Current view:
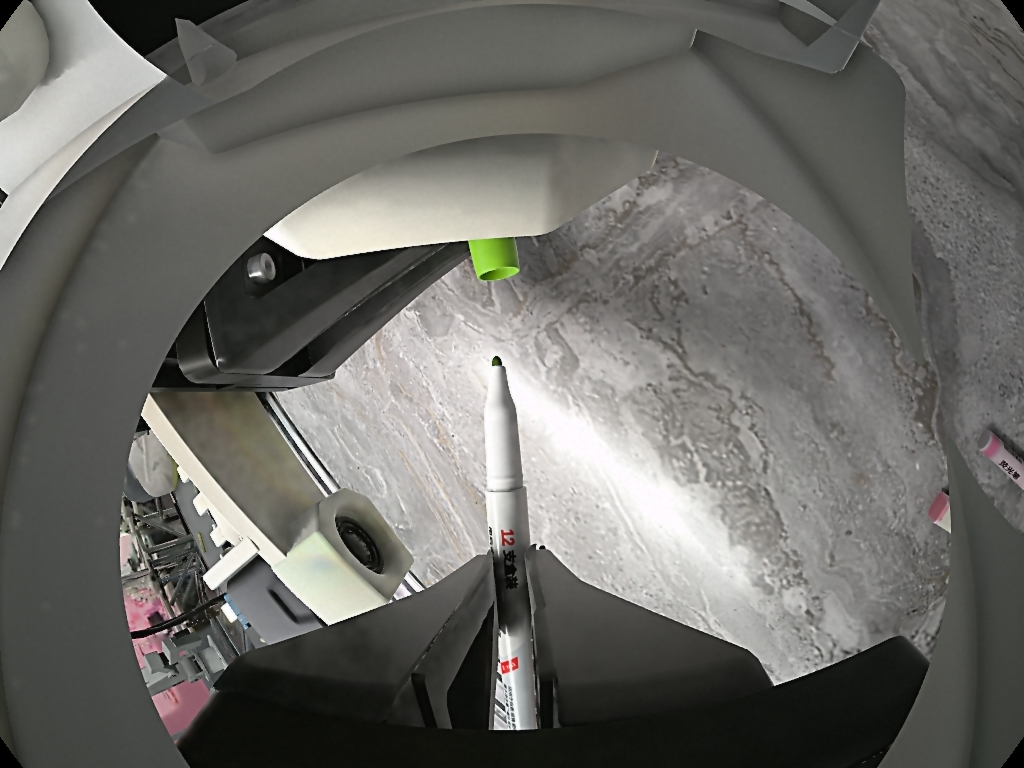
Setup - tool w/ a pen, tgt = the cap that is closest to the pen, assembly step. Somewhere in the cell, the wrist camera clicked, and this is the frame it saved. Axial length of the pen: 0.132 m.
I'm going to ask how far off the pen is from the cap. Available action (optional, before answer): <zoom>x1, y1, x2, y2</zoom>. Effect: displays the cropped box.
<zoom>360, 200, 610, 450</zoom>
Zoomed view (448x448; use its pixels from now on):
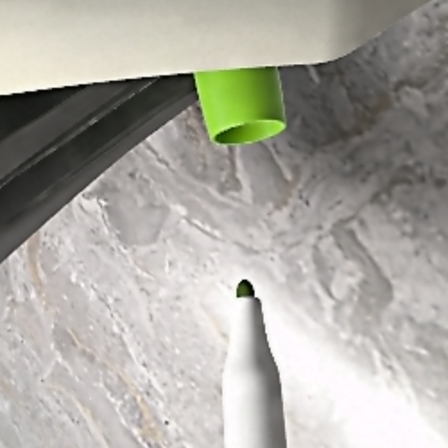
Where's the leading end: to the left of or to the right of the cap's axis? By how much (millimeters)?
Left, 5 mm
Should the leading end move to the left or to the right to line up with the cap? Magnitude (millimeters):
Right, 5 mm
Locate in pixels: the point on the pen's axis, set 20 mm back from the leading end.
[254, 425]
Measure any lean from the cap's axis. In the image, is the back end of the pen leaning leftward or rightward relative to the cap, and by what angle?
Leftward, 7°
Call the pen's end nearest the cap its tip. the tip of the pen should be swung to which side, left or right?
left
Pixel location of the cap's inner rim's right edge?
[282, 126]
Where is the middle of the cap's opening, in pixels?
[248, 133]
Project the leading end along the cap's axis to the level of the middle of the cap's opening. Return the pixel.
[216, 138]
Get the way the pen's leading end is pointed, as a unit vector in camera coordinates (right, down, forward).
[-0.07, -0.99, 0.10]
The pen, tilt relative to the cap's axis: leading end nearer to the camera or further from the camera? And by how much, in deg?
Further, 4°
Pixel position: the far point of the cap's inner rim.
[249, 141]
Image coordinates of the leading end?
[244, 279]
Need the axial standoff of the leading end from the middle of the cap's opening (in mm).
20 mm
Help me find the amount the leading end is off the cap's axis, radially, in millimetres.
5 mm
